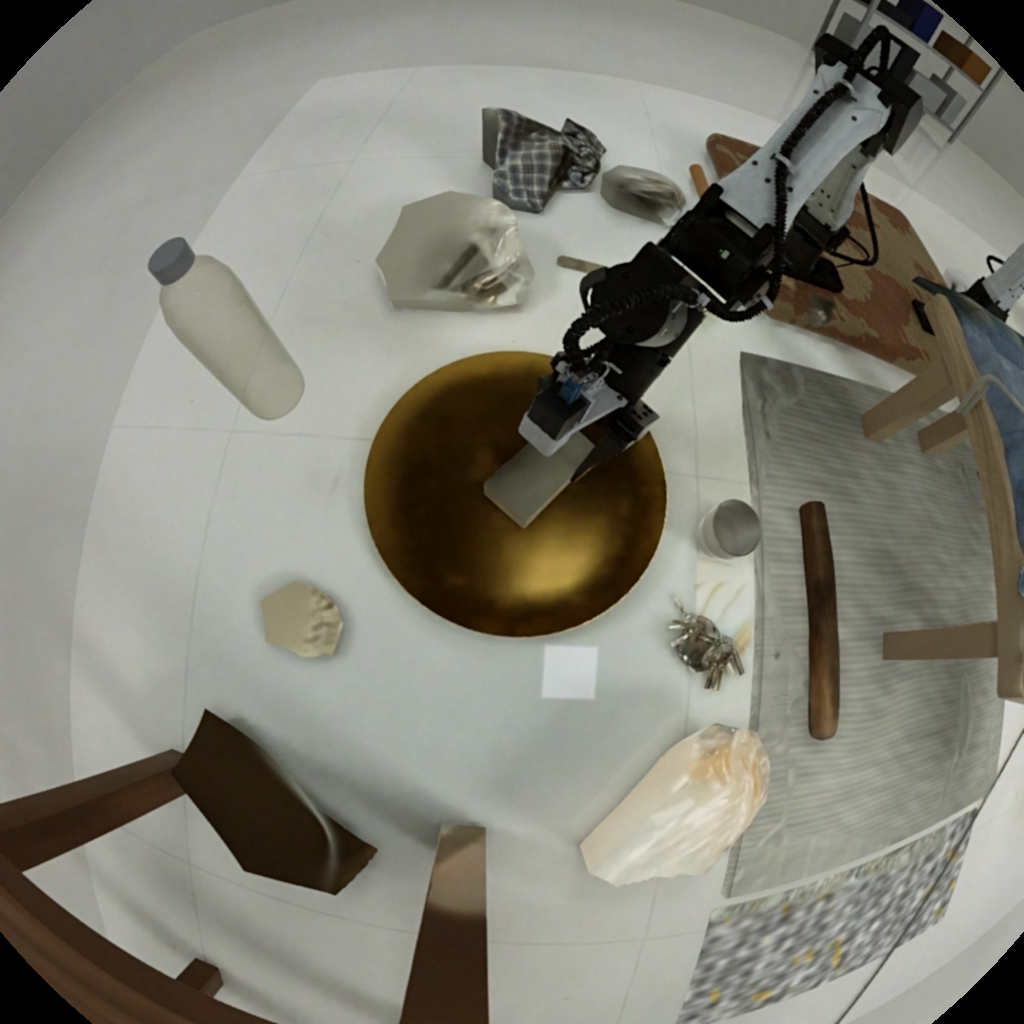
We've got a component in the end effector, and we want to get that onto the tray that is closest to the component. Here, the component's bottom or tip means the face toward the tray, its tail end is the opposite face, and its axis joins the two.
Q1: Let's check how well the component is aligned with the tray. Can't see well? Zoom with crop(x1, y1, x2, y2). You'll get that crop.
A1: crop(420, 370, 620, 570)
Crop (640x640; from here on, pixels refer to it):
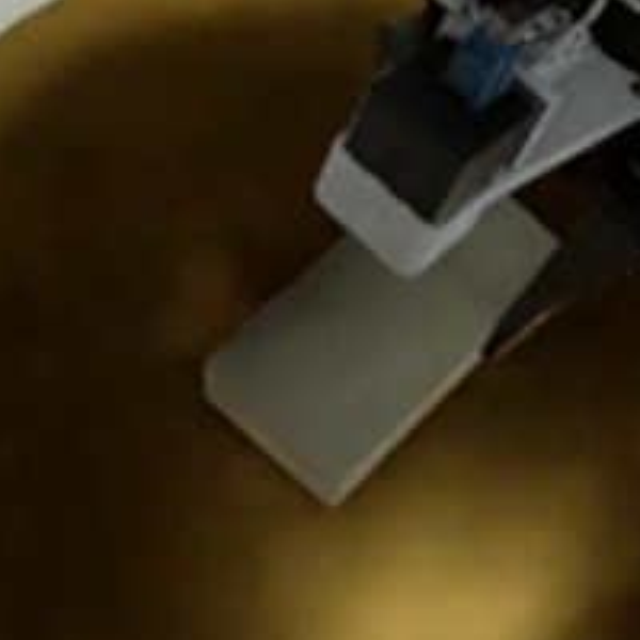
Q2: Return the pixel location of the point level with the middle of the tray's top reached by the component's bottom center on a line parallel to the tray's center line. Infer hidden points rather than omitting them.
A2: (384, 343)
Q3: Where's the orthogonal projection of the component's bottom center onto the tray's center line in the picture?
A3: (414, 381)
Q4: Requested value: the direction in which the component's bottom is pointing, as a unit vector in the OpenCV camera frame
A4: [-0.04, 0.27, 0.96]
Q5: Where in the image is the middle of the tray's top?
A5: (413, 383)
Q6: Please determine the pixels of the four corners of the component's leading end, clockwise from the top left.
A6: (204, 395), (438, 183), (555, 290), (325, 514)
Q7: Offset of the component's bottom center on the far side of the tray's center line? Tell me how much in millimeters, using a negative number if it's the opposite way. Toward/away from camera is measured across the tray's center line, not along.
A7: 9
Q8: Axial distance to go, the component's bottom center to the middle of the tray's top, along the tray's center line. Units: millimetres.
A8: Unclear at this size: probably 0 to 17 mm. A closer look would settle it.
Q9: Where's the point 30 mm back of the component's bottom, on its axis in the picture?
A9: (394, 307)
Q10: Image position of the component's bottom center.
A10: (384, 341)
